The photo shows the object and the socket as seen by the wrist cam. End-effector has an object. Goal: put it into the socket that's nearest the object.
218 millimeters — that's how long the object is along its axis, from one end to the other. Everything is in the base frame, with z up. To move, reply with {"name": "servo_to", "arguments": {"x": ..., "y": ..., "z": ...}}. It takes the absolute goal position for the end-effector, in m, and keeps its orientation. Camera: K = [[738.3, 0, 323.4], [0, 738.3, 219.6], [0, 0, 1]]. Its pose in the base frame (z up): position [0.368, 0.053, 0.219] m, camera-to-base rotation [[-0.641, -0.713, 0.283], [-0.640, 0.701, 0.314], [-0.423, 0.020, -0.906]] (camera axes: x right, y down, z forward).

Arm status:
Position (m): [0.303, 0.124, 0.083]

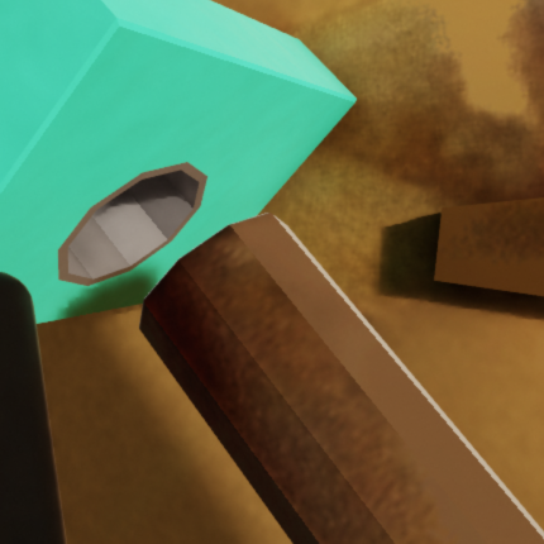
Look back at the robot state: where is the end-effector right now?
[0.303, 0.124, 0.083]
